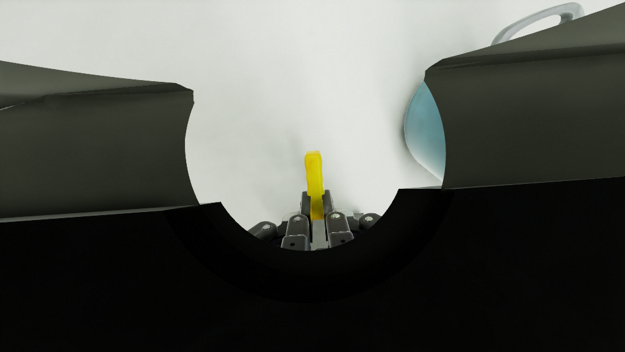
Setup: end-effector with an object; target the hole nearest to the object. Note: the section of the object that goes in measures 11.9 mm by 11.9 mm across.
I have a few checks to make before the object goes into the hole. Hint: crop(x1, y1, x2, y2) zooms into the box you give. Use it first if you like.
crop(250, 180, 390, 320)
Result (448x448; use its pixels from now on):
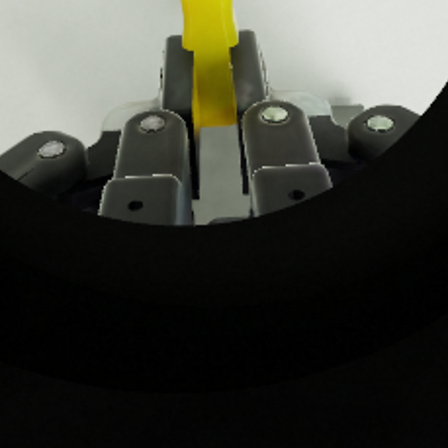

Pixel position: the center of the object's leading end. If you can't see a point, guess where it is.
(217, 117)

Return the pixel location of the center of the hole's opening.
(236, 237)

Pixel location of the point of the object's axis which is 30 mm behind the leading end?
(208, 6)

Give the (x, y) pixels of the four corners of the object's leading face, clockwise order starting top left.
(195, 106), (239, 104), (239, 129), (193, 131)

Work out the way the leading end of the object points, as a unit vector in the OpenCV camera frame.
[0.08, 0.91, 0.40]

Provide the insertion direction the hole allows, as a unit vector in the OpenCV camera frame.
[0.08, 0.91, 0.41]

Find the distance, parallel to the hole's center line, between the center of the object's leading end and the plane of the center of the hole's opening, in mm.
34.5 mm

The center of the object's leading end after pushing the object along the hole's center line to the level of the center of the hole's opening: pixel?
(226, 229)

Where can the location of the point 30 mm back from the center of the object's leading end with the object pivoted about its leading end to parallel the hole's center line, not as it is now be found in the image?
(207, 7)

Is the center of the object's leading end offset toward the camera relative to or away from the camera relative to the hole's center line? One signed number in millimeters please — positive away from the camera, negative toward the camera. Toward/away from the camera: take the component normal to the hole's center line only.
3.5

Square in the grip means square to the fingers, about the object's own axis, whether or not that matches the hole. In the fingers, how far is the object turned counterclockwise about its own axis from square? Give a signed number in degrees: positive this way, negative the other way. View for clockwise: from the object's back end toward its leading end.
-3

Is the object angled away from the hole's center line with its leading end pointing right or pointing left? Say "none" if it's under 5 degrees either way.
none
